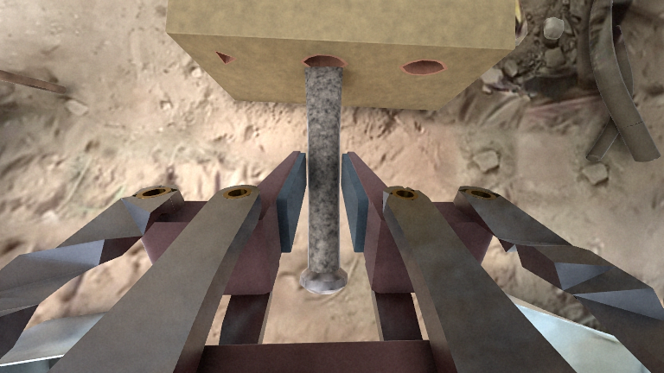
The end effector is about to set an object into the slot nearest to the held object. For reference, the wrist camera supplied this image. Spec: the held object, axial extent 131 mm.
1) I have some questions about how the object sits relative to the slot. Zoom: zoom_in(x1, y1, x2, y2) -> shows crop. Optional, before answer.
zoom_in(230, 30, 420, 220)
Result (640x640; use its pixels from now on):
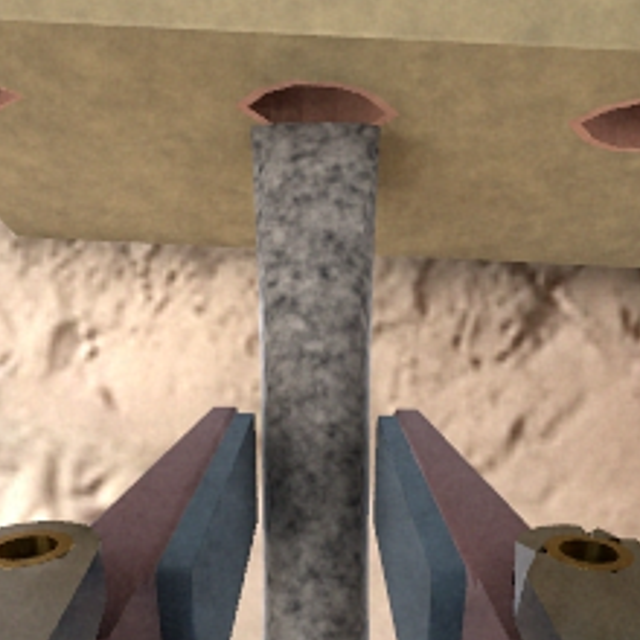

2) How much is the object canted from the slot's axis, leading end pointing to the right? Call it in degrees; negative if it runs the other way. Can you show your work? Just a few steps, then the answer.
Leading end at [315, 126]
50 mm back along its center line: [315, 387]
If it were straight, that would be at [300, 392]
The difference has a component of 14.6 px to the right
At about 5.59 px/mm, that's 14.6 / 5.59 = 2.6 mm
Its tail end leans asin(2.6 / 50) = 3° that way, so its leading end points to the left
Answer: -3

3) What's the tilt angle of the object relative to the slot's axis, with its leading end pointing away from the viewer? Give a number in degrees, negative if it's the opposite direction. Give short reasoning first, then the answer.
If it were straight, the object would be seen about 56° from end-on
It's seen about 52° from end-on
Its tail end leans 56 - 52 = 4° toward the viewer, so its leading end points away from the viewer
Answer: 4
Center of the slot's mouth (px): [317, 110]
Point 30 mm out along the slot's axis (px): [308, 268]
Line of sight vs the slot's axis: 55 degrees
